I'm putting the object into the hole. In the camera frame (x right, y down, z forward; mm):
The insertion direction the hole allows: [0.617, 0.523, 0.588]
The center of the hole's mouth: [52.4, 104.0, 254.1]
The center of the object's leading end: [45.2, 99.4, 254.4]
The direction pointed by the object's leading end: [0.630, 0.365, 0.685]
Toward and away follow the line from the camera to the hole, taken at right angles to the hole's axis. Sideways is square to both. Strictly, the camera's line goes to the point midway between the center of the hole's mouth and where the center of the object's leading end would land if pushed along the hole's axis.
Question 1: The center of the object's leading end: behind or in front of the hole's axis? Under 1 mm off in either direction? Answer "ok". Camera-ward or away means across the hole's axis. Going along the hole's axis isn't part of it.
behind
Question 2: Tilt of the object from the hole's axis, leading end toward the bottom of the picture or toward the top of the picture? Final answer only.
up
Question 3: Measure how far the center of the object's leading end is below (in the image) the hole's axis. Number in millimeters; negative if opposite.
-0.4
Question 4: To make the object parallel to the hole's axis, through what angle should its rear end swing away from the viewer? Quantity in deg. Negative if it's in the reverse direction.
5
